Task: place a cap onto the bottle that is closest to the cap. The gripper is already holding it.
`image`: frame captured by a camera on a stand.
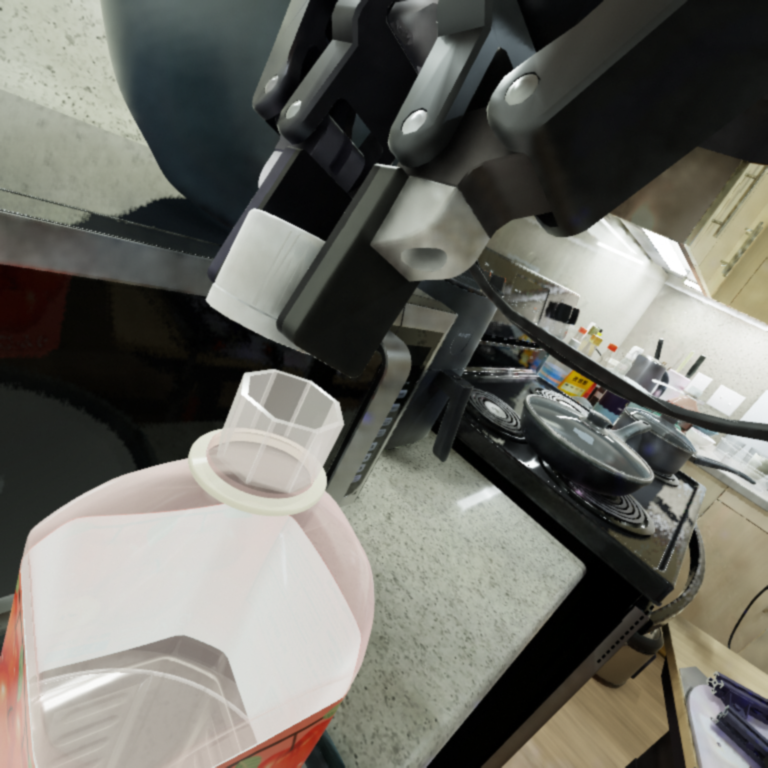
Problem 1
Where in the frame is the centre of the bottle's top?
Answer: (294, 398)
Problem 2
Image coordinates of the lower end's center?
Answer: (273, 332)
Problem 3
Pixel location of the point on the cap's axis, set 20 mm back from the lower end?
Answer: (310, 253)
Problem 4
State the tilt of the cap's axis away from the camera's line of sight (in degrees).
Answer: 81°
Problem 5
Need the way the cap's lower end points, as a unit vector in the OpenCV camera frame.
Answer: [-0.46, 0.88, 0.16]
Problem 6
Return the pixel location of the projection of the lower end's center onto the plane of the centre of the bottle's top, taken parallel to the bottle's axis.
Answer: (259, 367)
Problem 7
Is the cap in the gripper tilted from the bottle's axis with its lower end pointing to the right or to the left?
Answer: Left
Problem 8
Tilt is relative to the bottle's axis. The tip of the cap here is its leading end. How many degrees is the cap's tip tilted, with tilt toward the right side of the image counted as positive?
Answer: -2°
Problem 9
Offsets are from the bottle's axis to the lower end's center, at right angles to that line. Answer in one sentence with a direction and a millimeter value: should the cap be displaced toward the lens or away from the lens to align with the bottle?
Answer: It should be displaced 8 mm toward the lens.
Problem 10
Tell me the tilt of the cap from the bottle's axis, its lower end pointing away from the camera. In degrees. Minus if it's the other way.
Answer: -12
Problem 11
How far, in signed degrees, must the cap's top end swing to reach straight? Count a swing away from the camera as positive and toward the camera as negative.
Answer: -12°
